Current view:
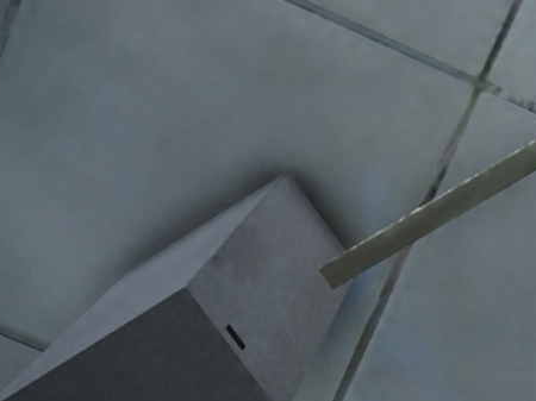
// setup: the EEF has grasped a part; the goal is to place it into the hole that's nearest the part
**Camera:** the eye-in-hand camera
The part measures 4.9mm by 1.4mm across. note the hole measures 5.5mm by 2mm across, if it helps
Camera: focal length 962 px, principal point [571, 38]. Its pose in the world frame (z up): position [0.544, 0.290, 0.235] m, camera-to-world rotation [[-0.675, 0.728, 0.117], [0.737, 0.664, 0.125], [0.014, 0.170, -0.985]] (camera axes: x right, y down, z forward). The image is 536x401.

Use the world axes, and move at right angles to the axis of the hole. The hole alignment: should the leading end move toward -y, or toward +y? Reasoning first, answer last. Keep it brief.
Move toward the bottom of the picture ≈ 0.5 mm, along [0.25, 0.94, 0.23]
Move further from the camera ≈ 1.9 mm, along [0.06, 0.22, -0.97]
y: 0.5 × 0.94 + 1.9 × 0.22 = 0.9 mm
Answer: +y

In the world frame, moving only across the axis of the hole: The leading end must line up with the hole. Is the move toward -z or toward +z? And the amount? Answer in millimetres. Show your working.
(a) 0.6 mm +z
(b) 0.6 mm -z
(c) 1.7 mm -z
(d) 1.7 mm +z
Move toward the bottom of the picture ≈ 0.5 mm, along [0.25, 0.94, 0.23]
Move further from the camera ≈ 1.9 mm, along [0.06, 0.22, -0.97]
z: 0.5 × 0.23 + 1.9 × -0.97 = -1.7 mm
Answer: c

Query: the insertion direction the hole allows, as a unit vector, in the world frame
[0.97, -0.26, 0.00]

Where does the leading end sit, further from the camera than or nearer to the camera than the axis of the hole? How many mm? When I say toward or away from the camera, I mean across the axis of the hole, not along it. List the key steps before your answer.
Leading end at [326, 278], hole at [235, 337]
Gap along the axis ≈ 21.9 mm
Pushed straight in, it lands at [229, 337]
Its miss has a component of 5.6 px nearer to the camera
Scale that way ≈ 2.88 px/mm
Offset = 5.6 / 2.88 = 1.9 mm
Answer: nearer, 1.9 mm

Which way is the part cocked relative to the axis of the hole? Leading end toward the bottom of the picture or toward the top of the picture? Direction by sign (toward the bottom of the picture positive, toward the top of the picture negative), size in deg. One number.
-1

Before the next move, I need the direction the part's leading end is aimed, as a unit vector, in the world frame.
[0.96, -0.29, 0.02]

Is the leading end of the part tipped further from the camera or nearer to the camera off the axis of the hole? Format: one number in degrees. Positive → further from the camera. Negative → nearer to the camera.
-2

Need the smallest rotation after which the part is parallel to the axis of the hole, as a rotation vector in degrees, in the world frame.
[0, 1, 1]
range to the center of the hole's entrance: 20.0 cm
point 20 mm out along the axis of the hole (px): [323, 283]
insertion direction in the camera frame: [-0.84, 0.53, 0.08]
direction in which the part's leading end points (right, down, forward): [-0.86, 0.51, 0.05]
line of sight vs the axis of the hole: 61 degrees
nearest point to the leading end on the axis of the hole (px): [331, 278]
